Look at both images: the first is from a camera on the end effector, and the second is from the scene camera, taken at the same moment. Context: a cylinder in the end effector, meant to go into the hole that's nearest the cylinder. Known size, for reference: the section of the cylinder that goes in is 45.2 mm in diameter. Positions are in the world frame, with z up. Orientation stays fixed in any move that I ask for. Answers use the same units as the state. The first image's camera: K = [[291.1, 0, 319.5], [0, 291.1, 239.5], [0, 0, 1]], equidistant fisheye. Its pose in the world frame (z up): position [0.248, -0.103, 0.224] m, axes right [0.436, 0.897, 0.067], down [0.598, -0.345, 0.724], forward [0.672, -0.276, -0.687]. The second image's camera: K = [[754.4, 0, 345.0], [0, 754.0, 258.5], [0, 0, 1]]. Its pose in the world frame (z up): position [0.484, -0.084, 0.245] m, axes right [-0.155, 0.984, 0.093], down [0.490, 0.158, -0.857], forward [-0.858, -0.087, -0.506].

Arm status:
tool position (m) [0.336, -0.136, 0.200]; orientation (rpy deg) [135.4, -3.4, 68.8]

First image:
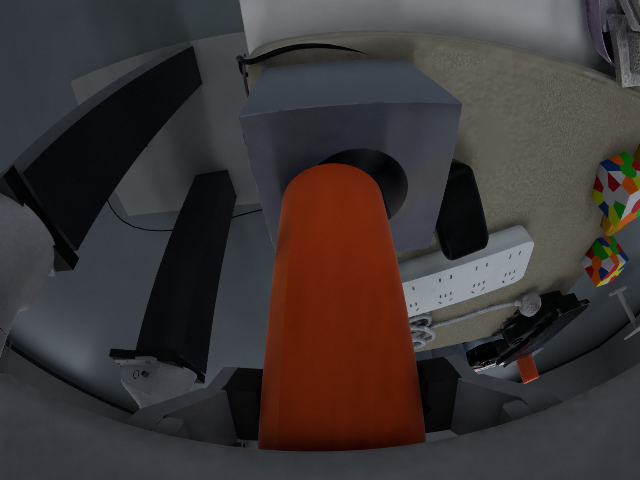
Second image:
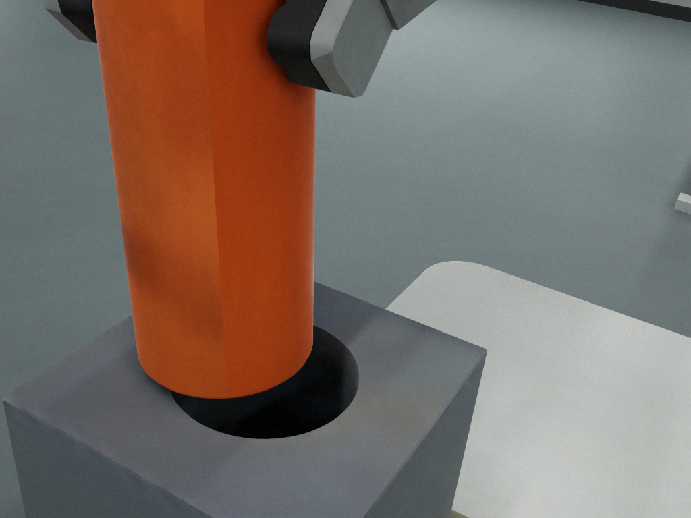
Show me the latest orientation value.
[135.4, -3.4, 68.8]
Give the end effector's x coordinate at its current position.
0.336
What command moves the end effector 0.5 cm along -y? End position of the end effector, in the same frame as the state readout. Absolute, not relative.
[0.336, -0.141, 0.200]
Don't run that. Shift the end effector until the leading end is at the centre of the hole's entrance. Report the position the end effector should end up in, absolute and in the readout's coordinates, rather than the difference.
[0.339, -0.125, 0.196]
